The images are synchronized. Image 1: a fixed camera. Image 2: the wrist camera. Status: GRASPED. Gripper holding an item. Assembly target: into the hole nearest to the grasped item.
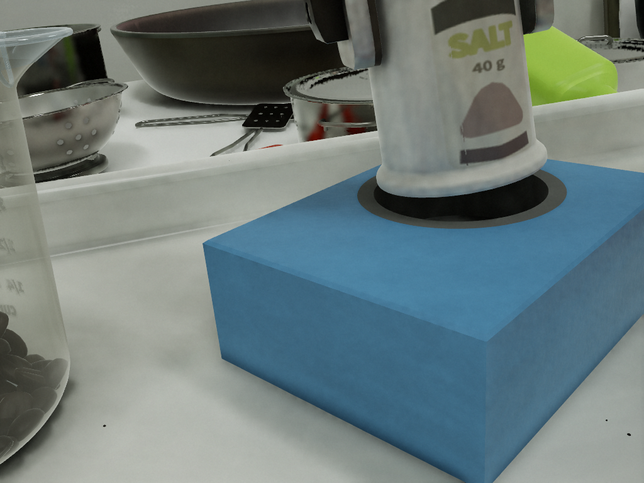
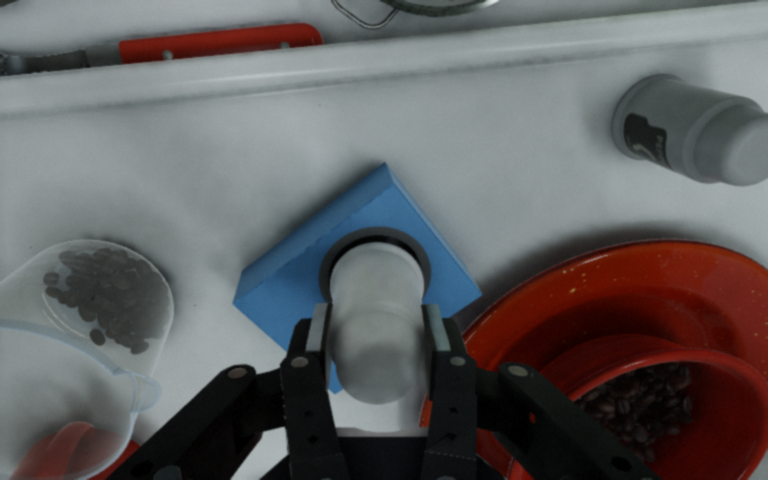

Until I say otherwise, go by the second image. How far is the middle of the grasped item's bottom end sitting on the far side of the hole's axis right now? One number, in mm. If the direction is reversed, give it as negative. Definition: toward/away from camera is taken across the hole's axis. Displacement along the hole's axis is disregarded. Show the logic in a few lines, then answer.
The second image: leading end at [377, 284], hole at [375, 278]
The first image: leading end at [460, 171], hole at [458, 189]
Let g be the gap along the axis, d the offset away from the second image's camera, and s the offset to the right in the second image
s ≈ 0.0 mm
In the second image it looks 3.3 mm out along the axis: 0.51 g + 0.86 d = 3.3
In the first image it looks 4.8 mm out along the axis: 0.94 g - 0.29 d + 0.17 s = 4.8
Solving: g = 5.3 mm, d = 0.7 mm
Answer: 0.7
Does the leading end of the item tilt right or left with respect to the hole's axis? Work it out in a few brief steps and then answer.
Leading end at [377, 284]
50 mm back along its center line: [377, 341]
If it were straight, that would be at [390, 350]
The difference has a component of 11.1 px left
At about 2.6 px/mm, that's 11.1 / 2.6 = 4.3 mm
Its tail end leans asin(4.3 / 50) = 5° that way, so its leading end points right
Answer: right
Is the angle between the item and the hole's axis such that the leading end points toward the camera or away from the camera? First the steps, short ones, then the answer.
If it were straight, the item would be seen about 31° from end-on
It's seen about 26° from end-on
Its tail end leans 31 - 26 = 5° toward the camera, so its leading end points away from the camera
Answer: away
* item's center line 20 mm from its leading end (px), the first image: [450, 97]
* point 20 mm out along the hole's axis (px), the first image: [458, 116]
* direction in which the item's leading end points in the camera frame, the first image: [0.20, 0.92, 0.33]
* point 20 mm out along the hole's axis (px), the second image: [380, 300]
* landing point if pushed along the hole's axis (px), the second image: [375, 279]
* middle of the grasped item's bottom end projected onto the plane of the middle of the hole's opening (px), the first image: [460, 190]
